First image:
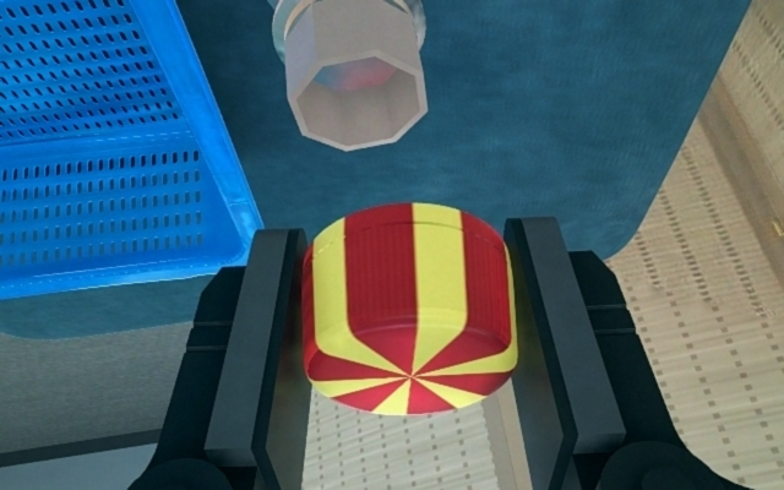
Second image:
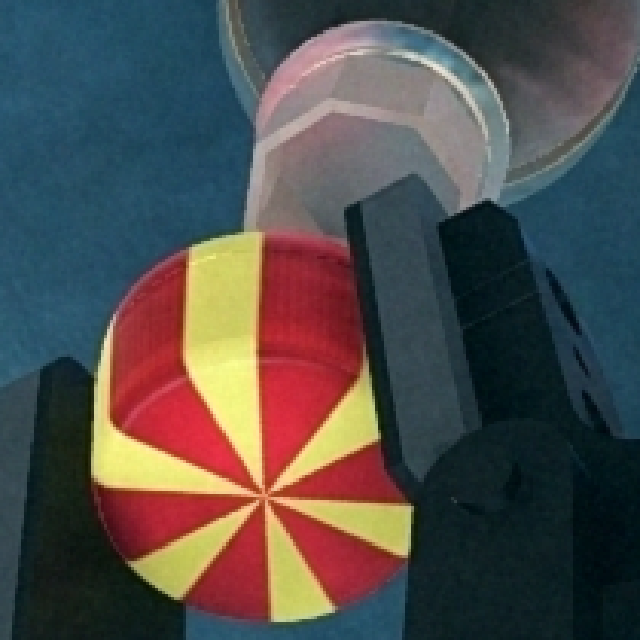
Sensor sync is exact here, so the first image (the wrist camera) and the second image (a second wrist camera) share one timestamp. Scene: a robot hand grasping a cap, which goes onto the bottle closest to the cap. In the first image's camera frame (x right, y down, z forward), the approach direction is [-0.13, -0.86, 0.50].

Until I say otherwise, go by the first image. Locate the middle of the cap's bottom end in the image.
[406, 270]

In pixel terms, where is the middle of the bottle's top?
[360, 105]

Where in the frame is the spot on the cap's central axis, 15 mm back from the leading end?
[410, 357]

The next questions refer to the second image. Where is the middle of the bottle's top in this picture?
[357, 210]

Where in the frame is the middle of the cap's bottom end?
[271, 379]

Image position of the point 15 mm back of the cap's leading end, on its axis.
[265, 475]

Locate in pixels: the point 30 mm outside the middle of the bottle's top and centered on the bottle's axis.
[311, 337]

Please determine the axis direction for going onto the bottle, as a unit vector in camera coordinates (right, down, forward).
[0.17, -0.42, 0.89]

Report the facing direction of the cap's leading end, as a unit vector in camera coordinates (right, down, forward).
[0.02, -0.48, 0.88]

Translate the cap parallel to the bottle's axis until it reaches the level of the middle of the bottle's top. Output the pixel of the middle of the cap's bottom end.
[330, 225]

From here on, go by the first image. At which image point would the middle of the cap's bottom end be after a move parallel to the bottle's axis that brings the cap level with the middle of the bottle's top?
[379, 101]

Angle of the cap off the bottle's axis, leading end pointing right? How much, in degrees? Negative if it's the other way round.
5.3

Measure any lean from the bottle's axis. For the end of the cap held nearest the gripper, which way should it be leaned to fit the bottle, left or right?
right

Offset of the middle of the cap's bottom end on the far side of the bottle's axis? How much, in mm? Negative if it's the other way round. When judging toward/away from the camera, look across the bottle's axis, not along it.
-0.1

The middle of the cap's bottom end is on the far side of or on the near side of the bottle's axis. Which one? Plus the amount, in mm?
Near side, 0.1 mm

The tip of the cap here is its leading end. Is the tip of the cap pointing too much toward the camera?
No

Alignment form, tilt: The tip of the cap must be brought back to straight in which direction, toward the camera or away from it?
The tip must be brought back 8.2° toward the camera.

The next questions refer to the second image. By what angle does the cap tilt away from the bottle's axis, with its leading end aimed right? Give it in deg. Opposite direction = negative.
-9.7

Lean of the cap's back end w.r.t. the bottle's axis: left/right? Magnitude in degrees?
Right, 9.7 deg
